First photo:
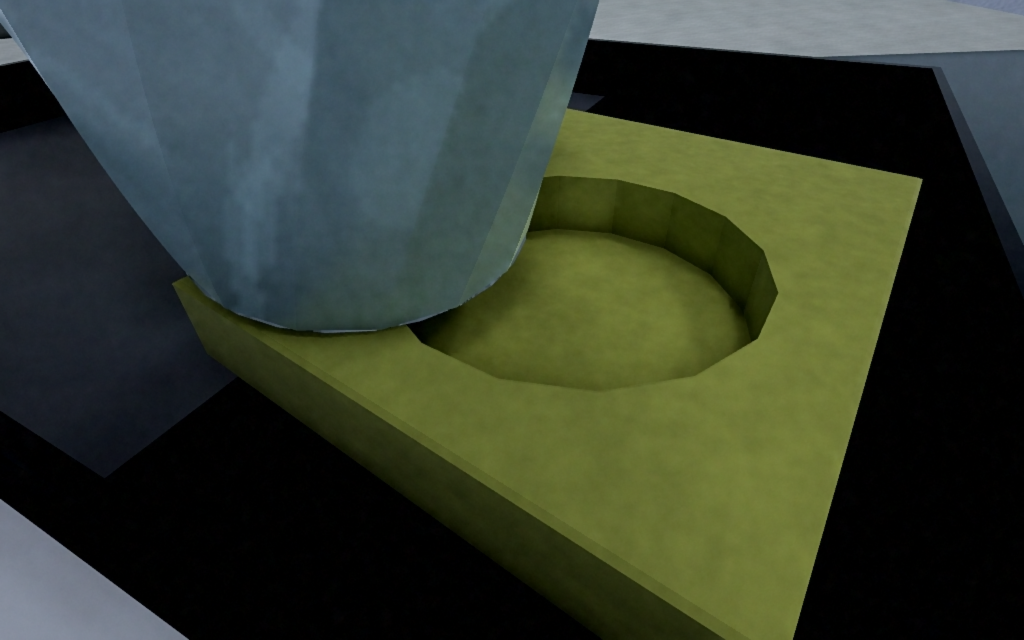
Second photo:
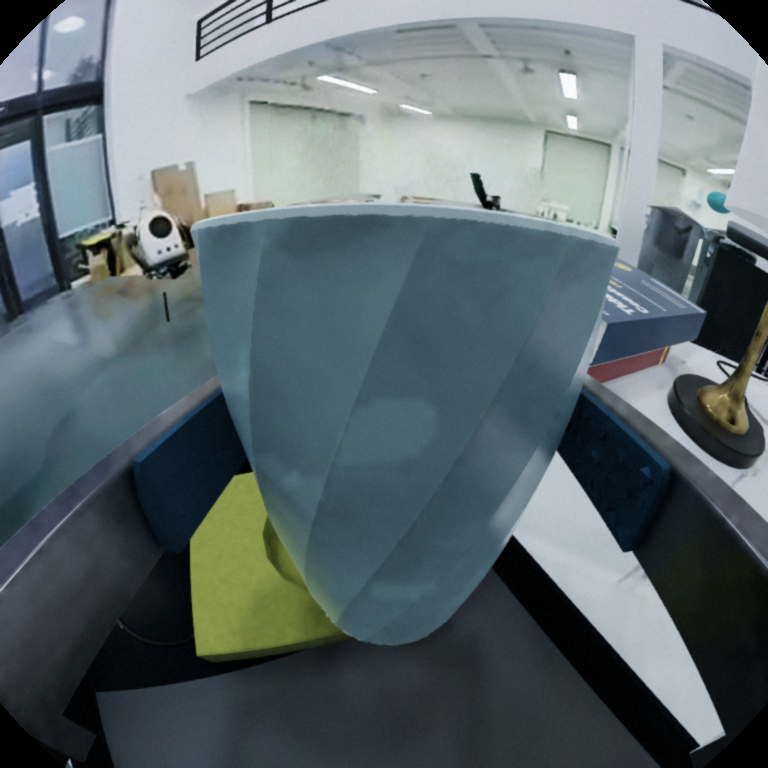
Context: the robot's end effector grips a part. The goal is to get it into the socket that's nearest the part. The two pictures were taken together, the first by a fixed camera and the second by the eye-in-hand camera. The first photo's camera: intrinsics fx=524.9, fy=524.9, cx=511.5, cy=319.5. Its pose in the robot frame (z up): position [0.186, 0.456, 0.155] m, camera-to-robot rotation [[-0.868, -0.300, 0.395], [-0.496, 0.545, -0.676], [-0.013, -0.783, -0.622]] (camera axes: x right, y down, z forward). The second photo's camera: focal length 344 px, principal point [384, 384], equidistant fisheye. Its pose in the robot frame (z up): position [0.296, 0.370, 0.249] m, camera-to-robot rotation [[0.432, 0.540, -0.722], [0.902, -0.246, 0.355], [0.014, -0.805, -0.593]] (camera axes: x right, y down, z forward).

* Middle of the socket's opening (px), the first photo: [573, 252]
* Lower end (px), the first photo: [362, 209]
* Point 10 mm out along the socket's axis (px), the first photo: [577, 198]
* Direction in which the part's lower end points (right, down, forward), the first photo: [-0.08, 0.69, 0.72]
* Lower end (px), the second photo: [388, 579]
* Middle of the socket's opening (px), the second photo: [330, 529]
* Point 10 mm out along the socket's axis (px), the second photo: [328, 517]
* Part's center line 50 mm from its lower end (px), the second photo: [393, 496]
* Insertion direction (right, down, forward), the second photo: [-0.01, 0.80, 0.59]
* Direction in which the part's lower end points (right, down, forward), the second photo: [-0.02, 0.89, 0.45]
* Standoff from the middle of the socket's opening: 5.1 mm
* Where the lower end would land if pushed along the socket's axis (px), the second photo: [388, 584]
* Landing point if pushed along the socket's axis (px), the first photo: [367, 234]

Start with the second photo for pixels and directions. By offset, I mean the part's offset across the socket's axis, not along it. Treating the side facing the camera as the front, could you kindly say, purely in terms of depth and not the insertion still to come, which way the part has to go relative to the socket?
Toward the back

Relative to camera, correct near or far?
Far

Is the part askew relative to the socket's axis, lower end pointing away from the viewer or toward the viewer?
Toward

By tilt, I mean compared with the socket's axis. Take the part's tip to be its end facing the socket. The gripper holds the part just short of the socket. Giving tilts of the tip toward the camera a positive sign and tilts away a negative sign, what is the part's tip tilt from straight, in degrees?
+9°

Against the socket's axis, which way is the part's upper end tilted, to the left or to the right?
Right
